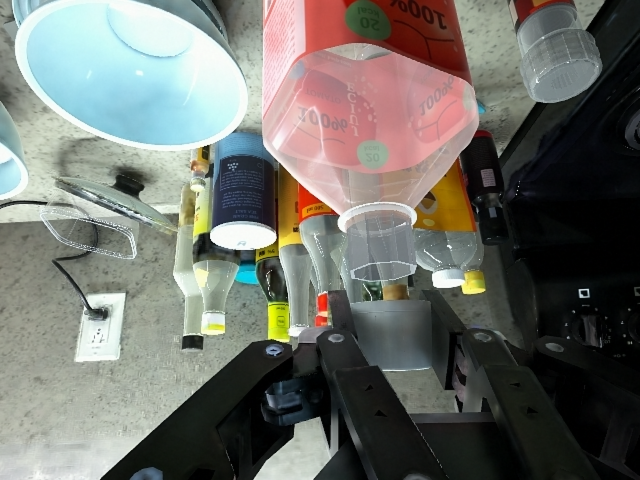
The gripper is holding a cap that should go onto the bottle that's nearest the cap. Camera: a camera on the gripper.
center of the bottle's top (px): (382, 272)
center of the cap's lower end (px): (386, 304)
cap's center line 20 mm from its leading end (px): (390, 358)
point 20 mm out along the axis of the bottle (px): (388, 323)
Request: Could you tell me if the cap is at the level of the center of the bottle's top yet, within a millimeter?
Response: no
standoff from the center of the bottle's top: 12.8 mm
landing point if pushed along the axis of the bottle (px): (383, 272)
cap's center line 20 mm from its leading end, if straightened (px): (392, 358)
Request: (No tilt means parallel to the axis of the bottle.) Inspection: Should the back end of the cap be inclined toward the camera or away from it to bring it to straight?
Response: The back end should be inclined 7° toward the camera.
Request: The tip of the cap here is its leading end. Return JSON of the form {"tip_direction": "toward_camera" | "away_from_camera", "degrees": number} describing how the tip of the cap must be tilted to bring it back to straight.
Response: {"tip_direction": "away_from_camera", "degrees": 7}
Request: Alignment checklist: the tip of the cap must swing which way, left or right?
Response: left
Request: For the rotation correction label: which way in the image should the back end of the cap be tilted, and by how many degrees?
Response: Right, 2°
